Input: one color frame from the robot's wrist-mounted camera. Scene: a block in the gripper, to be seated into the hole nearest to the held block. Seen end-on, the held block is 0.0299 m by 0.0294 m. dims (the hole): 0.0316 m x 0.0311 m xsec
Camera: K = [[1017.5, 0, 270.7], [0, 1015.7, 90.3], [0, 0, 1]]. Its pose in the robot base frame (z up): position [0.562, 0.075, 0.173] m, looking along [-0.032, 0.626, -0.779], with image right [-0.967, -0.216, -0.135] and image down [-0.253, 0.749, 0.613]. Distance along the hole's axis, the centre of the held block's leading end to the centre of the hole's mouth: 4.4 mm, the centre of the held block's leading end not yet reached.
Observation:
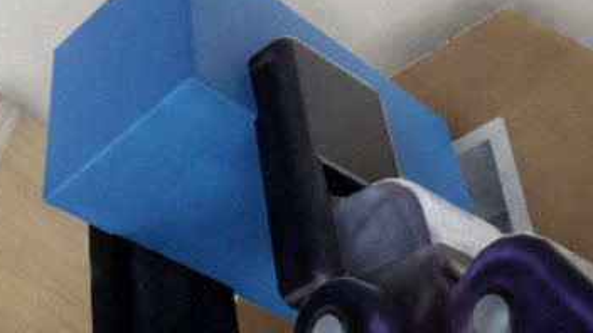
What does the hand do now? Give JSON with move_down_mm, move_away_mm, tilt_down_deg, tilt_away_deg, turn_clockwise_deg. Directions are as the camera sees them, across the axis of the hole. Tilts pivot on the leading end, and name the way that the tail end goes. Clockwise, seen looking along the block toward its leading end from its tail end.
{"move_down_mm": -0.1, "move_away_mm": -4.2, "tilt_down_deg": -3, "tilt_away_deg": -1, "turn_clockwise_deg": 4}
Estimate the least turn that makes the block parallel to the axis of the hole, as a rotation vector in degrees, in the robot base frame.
[1, 1, -3]
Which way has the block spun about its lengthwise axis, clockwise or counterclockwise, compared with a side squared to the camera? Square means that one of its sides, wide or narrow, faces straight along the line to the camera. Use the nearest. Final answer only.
Clockwise
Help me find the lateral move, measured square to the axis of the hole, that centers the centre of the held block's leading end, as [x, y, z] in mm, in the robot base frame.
[-2.1, -1.8, 3.1]
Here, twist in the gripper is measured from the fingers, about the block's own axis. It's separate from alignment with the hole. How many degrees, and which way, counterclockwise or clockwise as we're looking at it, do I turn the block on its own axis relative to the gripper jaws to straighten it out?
3 degrees clockwise
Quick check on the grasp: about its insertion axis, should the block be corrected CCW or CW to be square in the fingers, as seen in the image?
CW
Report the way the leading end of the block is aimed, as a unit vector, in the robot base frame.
[-0.81, 0.53, -0.24]
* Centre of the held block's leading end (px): (396, 232)
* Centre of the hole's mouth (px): (427, 253)
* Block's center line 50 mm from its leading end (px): (169, 94)
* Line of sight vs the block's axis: 47 degrees
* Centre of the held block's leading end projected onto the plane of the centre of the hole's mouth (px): (412, 243)
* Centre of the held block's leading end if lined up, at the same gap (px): (412, 242)
